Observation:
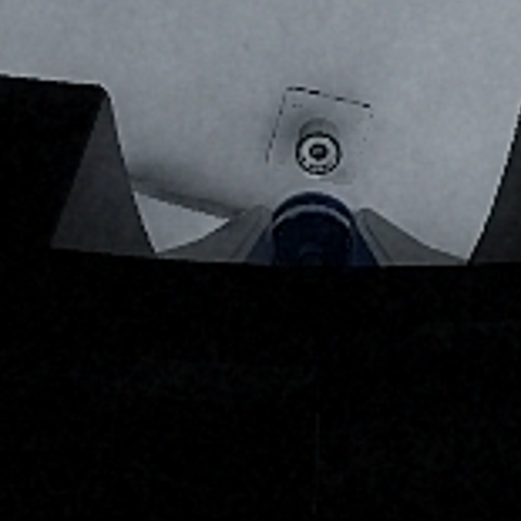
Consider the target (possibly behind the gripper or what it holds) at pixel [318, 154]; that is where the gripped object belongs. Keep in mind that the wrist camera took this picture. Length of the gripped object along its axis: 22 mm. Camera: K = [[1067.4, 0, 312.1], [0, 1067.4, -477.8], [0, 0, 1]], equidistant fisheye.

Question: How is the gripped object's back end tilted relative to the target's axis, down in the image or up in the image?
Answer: Up
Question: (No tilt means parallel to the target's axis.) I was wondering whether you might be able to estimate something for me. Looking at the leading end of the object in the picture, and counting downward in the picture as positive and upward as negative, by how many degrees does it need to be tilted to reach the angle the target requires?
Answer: -5°
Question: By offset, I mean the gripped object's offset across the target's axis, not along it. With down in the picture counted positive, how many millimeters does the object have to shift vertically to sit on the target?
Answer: -6.1 mm
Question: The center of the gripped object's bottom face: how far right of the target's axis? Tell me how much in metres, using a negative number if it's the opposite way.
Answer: -0.0006
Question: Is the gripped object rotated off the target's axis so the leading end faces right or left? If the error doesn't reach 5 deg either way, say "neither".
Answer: neither
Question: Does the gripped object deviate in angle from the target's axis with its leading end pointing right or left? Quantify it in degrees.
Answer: Left, 1 deg
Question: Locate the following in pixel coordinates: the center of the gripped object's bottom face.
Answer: [312, 233]
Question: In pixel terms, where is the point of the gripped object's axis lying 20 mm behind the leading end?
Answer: [311, 261]
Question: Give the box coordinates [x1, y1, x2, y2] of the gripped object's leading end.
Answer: [265, 191, 358, 275]
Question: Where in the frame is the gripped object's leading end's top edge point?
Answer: [312, 191]
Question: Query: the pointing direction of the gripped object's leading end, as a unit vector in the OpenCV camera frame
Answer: [0.00, 0.45, 0.90]
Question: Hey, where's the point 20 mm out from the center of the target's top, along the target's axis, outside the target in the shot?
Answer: [317, 179]
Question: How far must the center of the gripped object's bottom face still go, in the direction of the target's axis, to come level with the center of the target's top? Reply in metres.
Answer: Unclear from nearly end-on: about 0.0240 to 0.0450 m. A look from the side would help.
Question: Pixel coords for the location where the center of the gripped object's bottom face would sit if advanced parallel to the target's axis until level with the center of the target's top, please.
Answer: [315, 184]
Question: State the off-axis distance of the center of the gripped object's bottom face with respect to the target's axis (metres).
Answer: 0.0061 m
